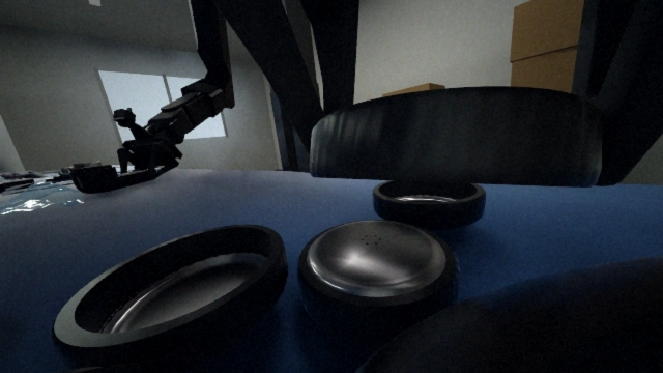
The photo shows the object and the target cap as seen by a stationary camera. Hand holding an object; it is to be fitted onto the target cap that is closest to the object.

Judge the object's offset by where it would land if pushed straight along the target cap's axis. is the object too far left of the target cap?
no

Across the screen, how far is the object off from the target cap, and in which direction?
15 mm to the right

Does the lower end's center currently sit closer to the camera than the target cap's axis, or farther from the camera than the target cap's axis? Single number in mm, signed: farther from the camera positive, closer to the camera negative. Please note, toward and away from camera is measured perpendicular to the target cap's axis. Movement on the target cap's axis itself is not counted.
-15

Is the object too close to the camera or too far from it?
Too close

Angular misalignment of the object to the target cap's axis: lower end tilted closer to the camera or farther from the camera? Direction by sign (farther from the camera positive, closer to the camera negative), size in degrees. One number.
-13

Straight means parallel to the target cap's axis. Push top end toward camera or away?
toward

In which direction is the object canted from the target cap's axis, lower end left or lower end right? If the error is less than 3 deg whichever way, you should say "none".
left

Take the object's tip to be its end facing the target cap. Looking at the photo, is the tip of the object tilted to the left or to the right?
To the left.

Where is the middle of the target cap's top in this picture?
[371, 239]

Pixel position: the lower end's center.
[420, 181]

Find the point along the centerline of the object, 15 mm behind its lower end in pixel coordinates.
[423, 122]

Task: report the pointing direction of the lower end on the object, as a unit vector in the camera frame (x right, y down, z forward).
[-0.04, 1.00, 0.04]

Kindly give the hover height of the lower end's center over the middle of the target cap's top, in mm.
25 mm
